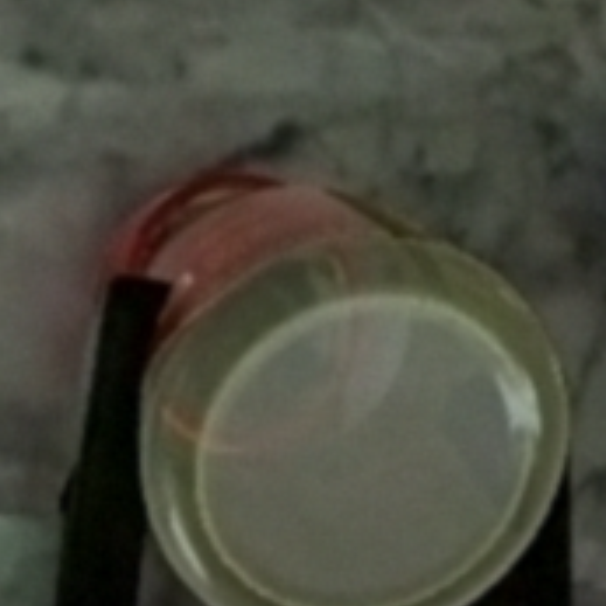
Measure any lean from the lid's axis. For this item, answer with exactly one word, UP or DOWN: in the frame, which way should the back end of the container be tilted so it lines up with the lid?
UP

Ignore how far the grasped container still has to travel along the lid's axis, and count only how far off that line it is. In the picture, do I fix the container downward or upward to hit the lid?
Fix it upward in the picture.

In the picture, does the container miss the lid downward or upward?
It misses downward in the picture.

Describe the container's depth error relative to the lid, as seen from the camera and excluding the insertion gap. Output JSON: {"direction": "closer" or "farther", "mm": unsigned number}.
{"direction": "closer", "mm": 5.8}

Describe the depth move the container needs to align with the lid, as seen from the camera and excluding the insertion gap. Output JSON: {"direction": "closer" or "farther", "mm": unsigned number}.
{"direction": "farther", "mm": 5.8}

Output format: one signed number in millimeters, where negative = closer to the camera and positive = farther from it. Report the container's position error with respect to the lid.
-5.8

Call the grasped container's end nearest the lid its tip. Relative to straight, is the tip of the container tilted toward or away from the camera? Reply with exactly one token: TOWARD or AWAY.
AWAY
